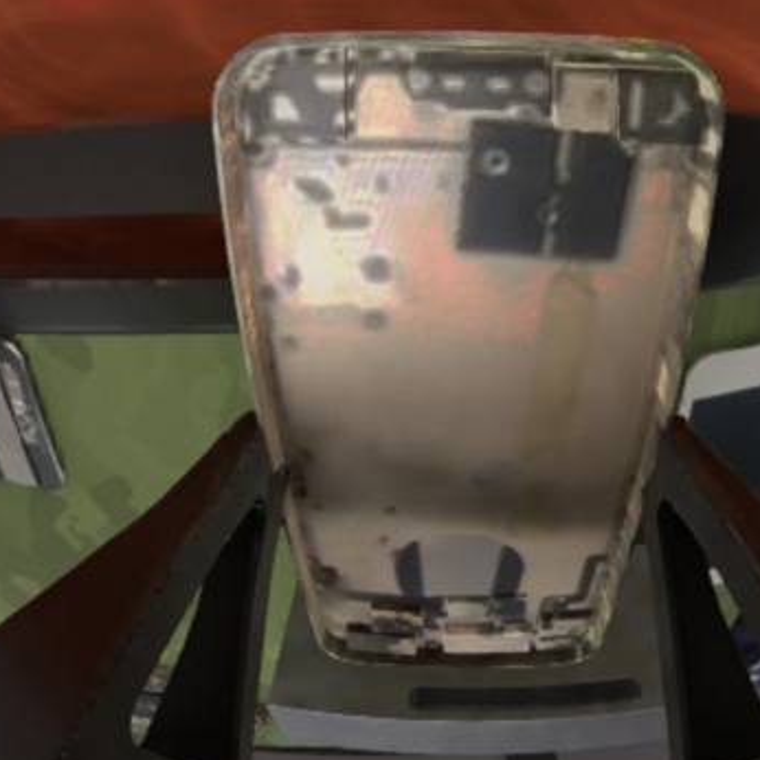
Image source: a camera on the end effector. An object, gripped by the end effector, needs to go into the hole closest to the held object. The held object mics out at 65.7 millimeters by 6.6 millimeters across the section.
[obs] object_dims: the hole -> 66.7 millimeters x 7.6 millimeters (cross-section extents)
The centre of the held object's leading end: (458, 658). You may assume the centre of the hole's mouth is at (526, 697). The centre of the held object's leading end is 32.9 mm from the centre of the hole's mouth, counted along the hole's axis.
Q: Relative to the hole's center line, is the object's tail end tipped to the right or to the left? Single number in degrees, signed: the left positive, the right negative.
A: -1

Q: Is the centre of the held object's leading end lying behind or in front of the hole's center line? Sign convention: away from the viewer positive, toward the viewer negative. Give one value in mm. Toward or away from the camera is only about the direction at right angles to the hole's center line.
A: -5.7

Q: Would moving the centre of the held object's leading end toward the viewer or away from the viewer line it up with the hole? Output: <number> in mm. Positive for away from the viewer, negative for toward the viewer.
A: +5.7

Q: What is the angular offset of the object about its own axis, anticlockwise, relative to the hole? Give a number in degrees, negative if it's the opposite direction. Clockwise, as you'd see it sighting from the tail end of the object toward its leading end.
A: 0

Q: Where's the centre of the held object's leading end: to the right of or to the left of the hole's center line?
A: Left

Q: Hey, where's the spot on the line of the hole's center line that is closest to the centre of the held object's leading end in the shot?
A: (536, 645)

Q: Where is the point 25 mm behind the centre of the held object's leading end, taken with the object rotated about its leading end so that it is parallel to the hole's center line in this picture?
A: (458, 606)

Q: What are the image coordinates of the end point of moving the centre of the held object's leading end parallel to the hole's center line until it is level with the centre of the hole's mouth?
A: (458, 709)
